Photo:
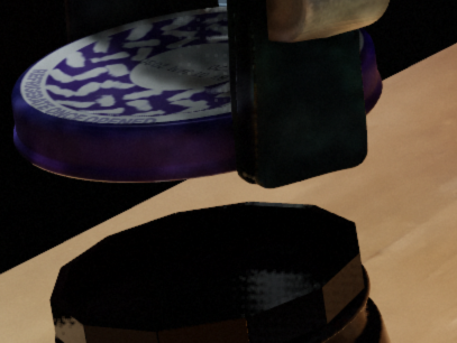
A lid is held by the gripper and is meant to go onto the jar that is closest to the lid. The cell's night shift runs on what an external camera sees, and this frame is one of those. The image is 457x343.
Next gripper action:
Swing the lid's top 4° away from the camera, pivoting on its leading end. Shift the lid 3.1 mm left and 11.1 mm away from the camera. Then slide it straight on.
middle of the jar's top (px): (207, 259)
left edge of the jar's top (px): (49, 289)
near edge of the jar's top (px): (216, 324)
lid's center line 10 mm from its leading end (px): (194, 56)
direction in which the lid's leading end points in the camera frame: [0.09, 0.97, 0.23]
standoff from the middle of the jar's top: 33.8 mm
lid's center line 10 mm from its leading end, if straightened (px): (193, 55)
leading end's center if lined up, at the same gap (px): (182, 94)
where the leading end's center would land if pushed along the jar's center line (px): (227, 278)
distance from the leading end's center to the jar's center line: 11.6 mm
